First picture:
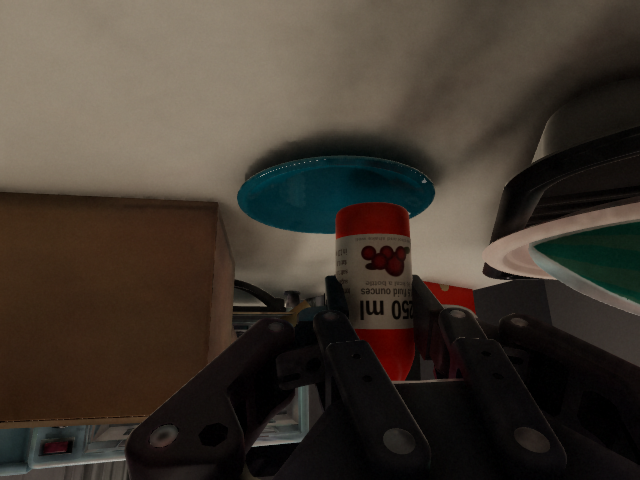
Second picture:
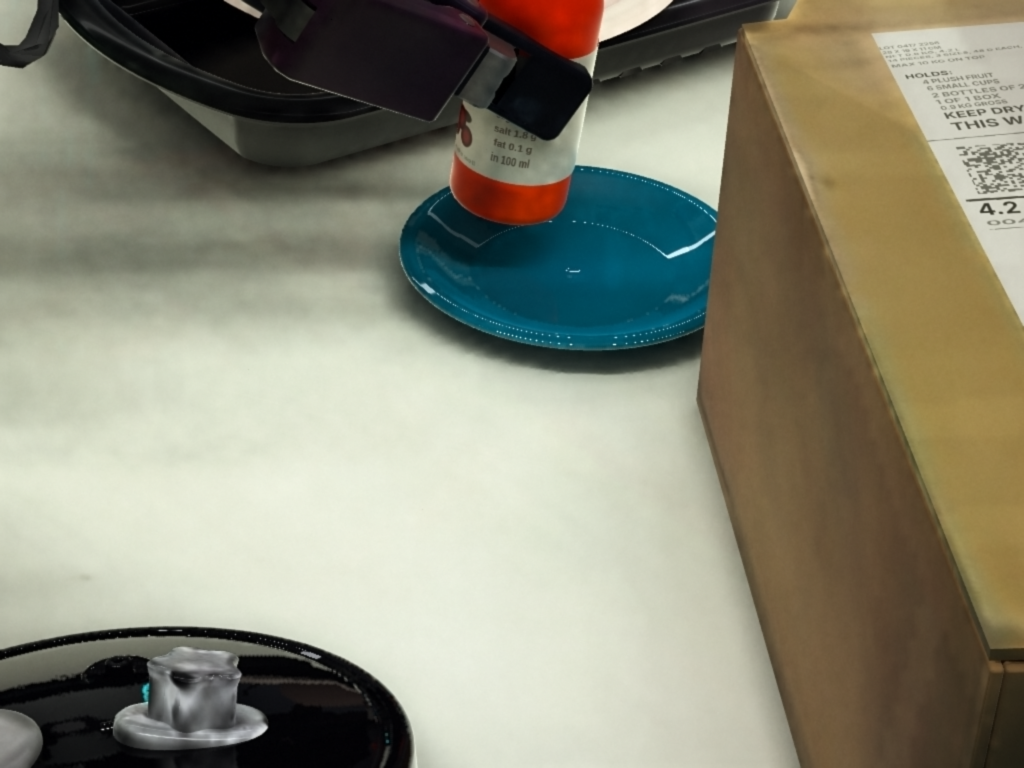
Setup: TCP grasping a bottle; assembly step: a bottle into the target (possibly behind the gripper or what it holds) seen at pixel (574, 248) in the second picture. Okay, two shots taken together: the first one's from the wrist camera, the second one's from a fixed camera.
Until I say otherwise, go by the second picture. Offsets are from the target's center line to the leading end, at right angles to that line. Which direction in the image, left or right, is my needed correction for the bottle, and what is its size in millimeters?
Right, 20.0 mm
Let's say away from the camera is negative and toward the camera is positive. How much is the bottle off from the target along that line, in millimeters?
-10.5 mm
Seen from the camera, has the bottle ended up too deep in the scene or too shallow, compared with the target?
Too deep
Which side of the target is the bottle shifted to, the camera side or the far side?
The far side, 10.5 mm.
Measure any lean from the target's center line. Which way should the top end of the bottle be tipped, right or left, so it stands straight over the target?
It should be tipped left.
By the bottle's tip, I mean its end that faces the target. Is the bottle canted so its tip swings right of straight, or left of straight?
Left
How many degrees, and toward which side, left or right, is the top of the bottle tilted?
6 degrees, right
